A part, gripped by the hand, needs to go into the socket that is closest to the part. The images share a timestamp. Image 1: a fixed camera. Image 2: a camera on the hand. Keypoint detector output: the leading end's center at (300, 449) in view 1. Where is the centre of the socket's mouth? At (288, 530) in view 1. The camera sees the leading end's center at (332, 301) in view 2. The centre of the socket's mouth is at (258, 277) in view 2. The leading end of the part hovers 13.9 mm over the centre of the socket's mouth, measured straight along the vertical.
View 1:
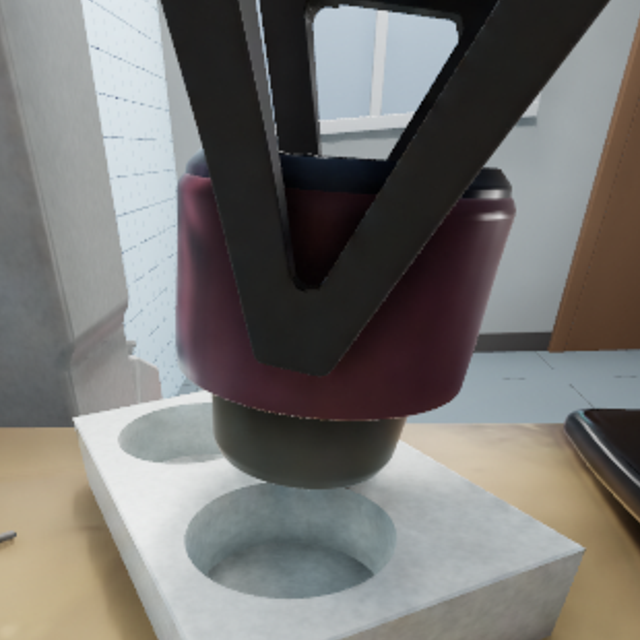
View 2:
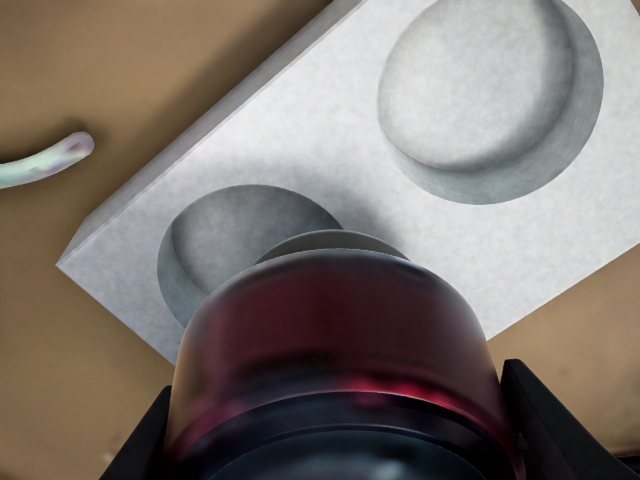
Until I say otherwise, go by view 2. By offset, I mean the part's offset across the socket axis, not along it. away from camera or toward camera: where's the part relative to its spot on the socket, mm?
toward camera, 1.8 mm
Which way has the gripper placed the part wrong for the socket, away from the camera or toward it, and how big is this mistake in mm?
Toward the camera, 1.8 mm.
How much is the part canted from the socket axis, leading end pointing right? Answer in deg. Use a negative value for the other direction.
-1
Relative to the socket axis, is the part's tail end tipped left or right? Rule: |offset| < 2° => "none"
none
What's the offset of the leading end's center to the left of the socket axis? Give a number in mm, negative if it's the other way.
-19.6
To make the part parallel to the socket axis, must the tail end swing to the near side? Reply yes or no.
Yes
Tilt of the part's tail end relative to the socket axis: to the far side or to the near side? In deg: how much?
Far side, 7°
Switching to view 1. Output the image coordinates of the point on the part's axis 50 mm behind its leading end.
(332, 242)
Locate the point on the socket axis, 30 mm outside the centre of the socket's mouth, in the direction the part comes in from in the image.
(288, 422)
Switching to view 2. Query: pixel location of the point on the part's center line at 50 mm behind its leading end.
(343, 463)
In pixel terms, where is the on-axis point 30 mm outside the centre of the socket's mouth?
(250, 342)
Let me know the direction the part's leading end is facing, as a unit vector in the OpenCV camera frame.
[-0.03, -0.57, 0.82]
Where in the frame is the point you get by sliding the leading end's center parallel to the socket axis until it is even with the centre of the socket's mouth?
(330, 273)
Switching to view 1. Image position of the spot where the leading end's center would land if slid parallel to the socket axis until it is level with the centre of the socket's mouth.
(300, 493)
